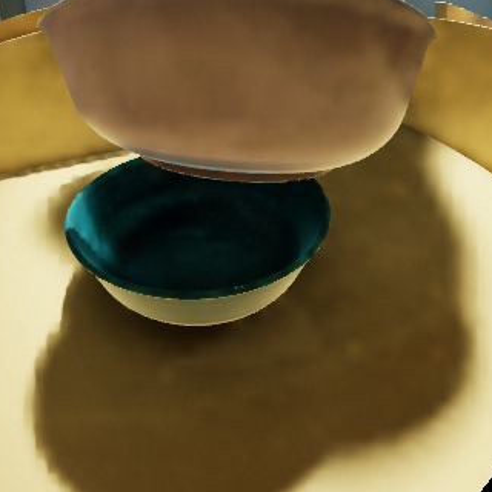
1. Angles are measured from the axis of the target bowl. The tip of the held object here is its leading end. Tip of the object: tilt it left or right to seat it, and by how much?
Right by 5°
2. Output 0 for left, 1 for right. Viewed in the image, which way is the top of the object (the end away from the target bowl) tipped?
1
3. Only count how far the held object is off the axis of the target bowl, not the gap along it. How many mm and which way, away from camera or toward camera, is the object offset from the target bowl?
21.7 mm toward the camera.
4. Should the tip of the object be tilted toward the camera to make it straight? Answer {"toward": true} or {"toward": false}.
{"toward": false}
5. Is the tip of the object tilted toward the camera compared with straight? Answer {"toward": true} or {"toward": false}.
{"toward": true}
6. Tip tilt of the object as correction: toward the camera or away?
As correction, the tip should be tilted 7° away from the camera.
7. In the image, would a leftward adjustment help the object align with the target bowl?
Yes
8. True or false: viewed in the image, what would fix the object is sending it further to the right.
False
